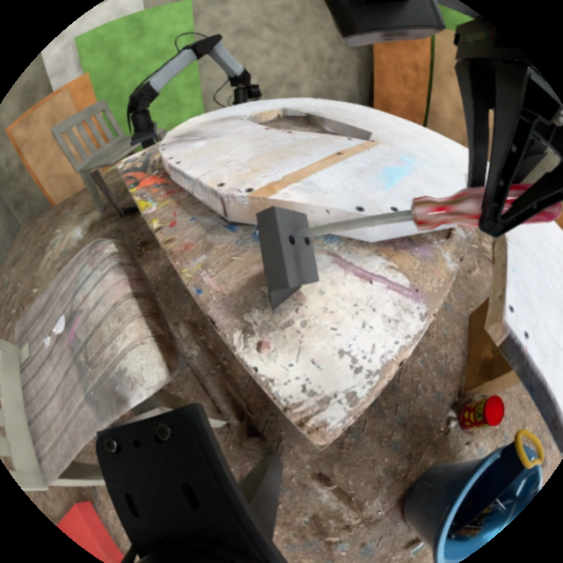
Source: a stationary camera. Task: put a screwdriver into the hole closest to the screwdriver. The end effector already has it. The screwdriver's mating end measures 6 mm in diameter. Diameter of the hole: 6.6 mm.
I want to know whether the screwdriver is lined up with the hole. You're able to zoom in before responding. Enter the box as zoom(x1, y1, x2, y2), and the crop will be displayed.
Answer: zoom(260, 180, 360, 280)
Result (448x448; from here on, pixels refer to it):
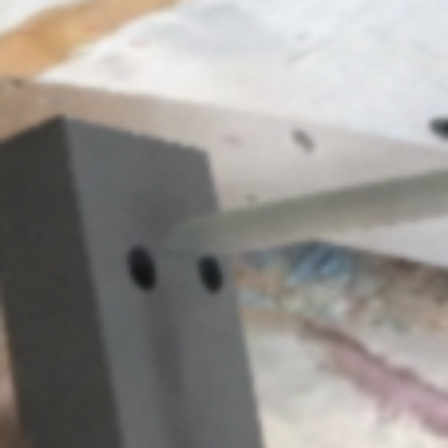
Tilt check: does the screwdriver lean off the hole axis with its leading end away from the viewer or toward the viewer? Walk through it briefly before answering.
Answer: Leading end at (162, 245)
30 mm back along its center line: (363, 207)
If it were straight, that would be at (352, 188)
The difference has a component of 6.8 px away from the viewer
At about 2.7 px/mm, that's 6.8 / 2.7 = 2.5 mm
Its tail end leans asin(2.5 / 30) = 5° that way, so its leading end points toward the viewer
Answer: toward
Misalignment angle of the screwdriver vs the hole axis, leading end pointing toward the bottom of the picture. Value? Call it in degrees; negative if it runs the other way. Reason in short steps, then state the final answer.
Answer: Leading end at (162, 245)
30 mm back along its center line: (363, 207)
If it were straight, that would be at (352, 188)
The difference has a component of 21.2 px toward the bottom of the picture
At about 7.76 px/mm, that's 21.2 / 7.76 = 2.7 mm
Its tail end leans asin(2.7 / 30) = 5° that way, so its leading end points toward the top of the picture
Answer: -5
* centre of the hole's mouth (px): (142, 268)
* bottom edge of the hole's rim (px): (149, 290)
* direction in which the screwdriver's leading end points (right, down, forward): [-0.84, 0.08, 0.53]
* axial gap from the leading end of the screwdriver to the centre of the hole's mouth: 2.6 mm
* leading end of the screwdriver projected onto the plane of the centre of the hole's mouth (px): (147, 250)
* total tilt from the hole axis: 7°
